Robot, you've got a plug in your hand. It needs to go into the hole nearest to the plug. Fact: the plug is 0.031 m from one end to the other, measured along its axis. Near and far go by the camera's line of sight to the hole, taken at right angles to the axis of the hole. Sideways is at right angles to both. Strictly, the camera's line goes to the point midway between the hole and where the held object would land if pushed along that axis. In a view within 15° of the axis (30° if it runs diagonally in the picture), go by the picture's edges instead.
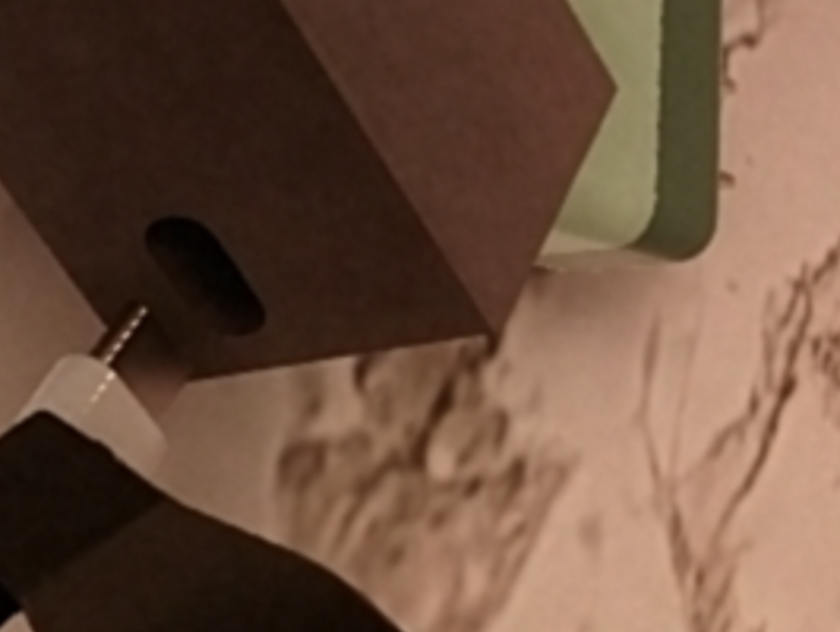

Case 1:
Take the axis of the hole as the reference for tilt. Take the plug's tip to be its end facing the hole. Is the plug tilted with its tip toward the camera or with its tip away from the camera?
It's tilted 5° with its tip toward the camera.
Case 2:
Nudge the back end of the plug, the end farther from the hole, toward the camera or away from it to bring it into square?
Toward the camera
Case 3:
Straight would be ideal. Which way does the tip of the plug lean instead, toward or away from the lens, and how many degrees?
Toward the lens, 5°
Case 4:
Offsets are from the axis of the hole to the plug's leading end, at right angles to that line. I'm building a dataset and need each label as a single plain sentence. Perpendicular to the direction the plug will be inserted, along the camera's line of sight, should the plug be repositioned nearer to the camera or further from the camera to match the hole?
It should be repositioned nearer to the camera.
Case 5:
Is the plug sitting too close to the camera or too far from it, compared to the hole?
Too far
